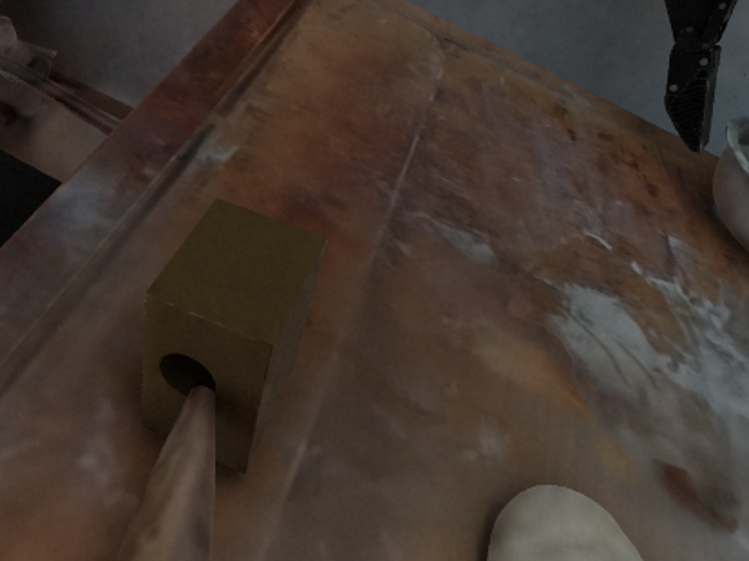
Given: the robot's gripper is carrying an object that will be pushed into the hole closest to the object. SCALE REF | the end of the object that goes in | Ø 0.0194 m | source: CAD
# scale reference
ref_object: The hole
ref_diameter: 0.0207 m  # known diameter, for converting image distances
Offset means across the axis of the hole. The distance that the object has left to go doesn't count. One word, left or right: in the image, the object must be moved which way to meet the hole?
left
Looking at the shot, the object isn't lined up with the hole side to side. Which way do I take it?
Left
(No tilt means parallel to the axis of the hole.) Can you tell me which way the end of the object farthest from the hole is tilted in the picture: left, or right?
Right
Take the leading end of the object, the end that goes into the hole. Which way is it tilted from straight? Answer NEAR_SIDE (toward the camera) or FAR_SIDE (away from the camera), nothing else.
FAR_SIDE
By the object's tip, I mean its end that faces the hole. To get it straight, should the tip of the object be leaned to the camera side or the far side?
Lean it 12° to the camera side.
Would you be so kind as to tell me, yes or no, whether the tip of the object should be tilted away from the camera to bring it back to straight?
No
